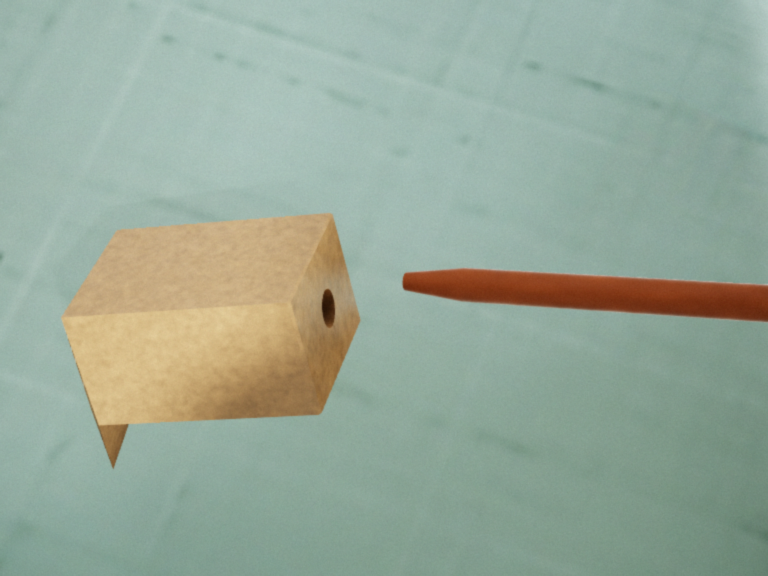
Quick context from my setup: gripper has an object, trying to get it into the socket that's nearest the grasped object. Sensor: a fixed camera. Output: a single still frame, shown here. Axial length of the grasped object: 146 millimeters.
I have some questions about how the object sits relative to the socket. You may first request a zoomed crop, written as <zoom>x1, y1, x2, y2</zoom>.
<zoom>290, 170, 590, 470</zoom>
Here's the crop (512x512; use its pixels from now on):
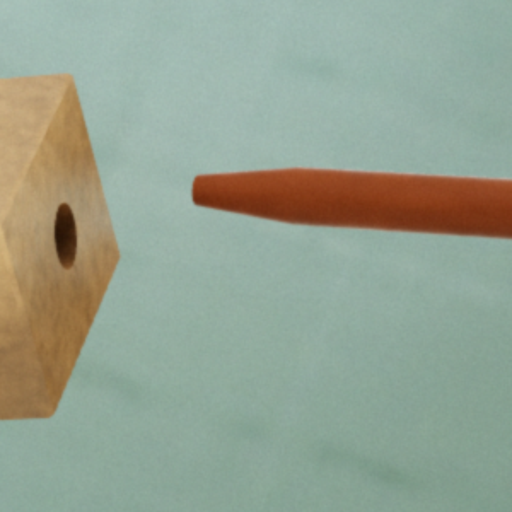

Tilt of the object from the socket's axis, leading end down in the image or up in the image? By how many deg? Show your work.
Leading end at (197, 190)
30 mm back along its center line: (450, 203)
If it were straight, that would be at (456, 172)
The difference has a component of 30.4 px down in the image
At about 9.06 px/mm, that's 30.4 / 9.06 = 3.4 mm
Its tail end leans asin(3.4 / 30) = 7° that way, so its leading end points up in the image
So: 7° up

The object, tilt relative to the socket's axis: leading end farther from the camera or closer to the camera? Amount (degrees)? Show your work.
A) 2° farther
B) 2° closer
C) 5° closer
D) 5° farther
If it were straight, the object would be seen about 73° from end-on
It's seen about 68° from end-on
Its tail end leans 73 - 68 = 5° closer to the camera, so its leading end points farther from the camera
So: D

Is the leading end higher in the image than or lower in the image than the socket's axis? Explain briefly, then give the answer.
Leading end at (197, 190), socket at (65, 236)
Gap along the axis ≈ 16.3 mm
Pushed straight in, it lands at (62, 199)
Its miss has a component of 37.0 px up in the image
Scale that way ≈ 8.71 px/mm
Offset = 37.0 / 8.71 = 4.2 mm
So: higher
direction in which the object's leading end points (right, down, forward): [-0.92, -0.05, 0.38]
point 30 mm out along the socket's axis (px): (317, 219)
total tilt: 8°
